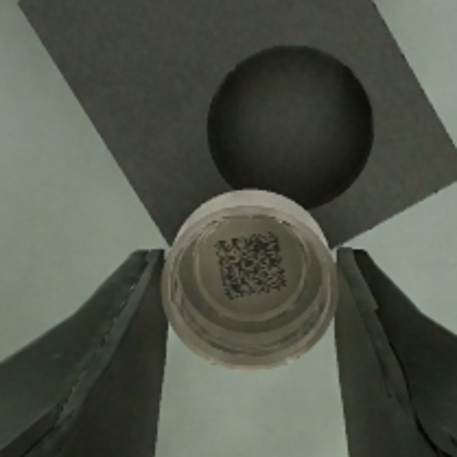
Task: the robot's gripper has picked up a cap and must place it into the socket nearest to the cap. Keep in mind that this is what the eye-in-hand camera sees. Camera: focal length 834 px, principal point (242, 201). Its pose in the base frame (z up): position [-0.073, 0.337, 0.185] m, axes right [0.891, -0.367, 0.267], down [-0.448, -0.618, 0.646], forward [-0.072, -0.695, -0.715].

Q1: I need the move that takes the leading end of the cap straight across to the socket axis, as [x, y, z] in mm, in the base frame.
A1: [16.0, 14.9, -9.1]
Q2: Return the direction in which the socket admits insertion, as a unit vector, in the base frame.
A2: [0.09, -0.59, -0.80]
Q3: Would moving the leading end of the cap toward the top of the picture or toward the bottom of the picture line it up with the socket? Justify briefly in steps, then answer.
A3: Leading end at (250, 263), socket at (289, 130)
Gap along the axis ≈ 18.9 mm
Pushed straight in, it lands at (257, 239)
Its miss has a component of 109.6 px toward the bottom of the picture
Scale that way ≈ 4.81 px/mm
Offset = 109.6 / 4.81 = 22.8 mm
Answer: up
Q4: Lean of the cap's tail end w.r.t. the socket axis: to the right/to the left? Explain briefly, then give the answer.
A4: Leading end at (250, 263)
10 mm back along its center line: (249, 282)
If it were straight, that would be at (246, 278)
The difference has a component of 3.2 px to the right
At about 5.73 px/mm, that's 3.2 / 5.73 = 0.6 mm
Its tail end leans asin(0.6 / 10) = 3° that way, so its leading end points to the left
Answer: right
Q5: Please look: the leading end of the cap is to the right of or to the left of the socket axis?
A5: left
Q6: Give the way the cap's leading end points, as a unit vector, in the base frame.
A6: [0.07, -0.52, -0.85]
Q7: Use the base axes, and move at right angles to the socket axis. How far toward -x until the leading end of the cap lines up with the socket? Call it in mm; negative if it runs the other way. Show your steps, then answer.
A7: Move to the right ≈ 6.4 mm, along [0.89, -0.32, 0.33]
Move toward the bottom of the picture ≈ -22.8 mm, along [-0.45, -0.74, 0.49]
x: 6.4 × 0.89 + -22.8 × -0.45 = 16.0 mm
Answer: -16.0
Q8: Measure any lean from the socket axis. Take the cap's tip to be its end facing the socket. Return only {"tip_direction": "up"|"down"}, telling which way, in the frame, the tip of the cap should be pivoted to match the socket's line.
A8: {"tip_direction": "down"}
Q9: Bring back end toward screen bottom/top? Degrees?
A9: Toward screen top, 4°
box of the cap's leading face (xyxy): [172, 187, 328, 335]
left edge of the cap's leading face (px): (172, 263)
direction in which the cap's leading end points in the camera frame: [0.03, -0.26, 0.96]
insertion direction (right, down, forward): [0.08, -0.19, 0.98]
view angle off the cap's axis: 20 degrees
